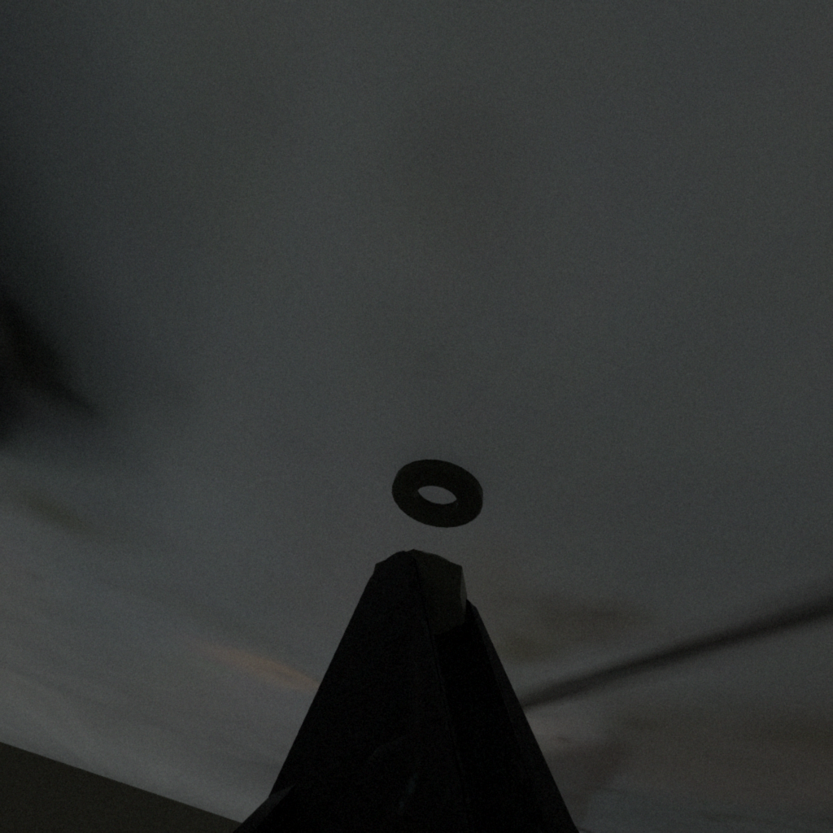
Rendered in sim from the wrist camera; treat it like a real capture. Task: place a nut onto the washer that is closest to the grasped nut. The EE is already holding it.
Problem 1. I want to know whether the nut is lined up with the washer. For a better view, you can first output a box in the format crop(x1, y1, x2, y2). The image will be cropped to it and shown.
crop(330, 430, 520, 620)
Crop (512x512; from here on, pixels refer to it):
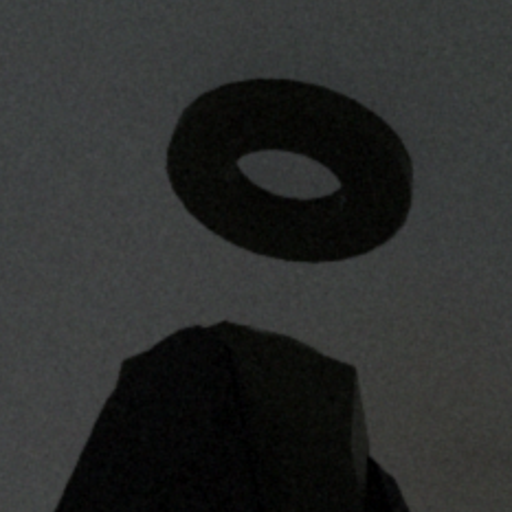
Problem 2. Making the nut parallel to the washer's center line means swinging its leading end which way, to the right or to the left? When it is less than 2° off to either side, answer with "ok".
Right
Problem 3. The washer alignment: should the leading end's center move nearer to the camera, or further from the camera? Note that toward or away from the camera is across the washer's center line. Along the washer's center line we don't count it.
Nearer
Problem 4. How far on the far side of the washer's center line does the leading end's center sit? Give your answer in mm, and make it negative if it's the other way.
1.6
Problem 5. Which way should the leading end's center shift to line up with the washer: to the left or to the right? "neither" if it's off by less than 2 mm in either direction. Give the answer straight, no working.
neither
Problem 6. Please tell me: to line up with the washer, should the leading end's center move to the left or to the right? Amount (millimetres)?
0.5 mm left
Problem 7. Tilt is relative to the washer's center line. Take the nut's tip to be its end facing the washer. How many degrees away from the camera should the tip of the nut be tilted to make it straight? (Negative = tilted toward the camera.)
-4°
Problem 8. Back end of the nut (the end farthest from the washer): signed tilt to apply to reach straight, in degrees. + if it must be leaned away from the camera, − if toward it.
4°
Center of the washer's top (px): [284, 190]
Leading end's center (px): [249, 391]
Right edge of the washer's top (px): [408, 219]
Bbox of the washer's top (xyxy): [165, 103, 410, 265]
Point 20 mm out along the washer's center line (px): [223, 468]
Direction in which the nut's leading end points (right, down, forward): [0.14, -0.59, 0.80]
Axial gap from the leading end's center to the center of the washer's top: 14.3 mm
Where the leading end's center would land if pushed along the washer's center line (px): [289, 205]
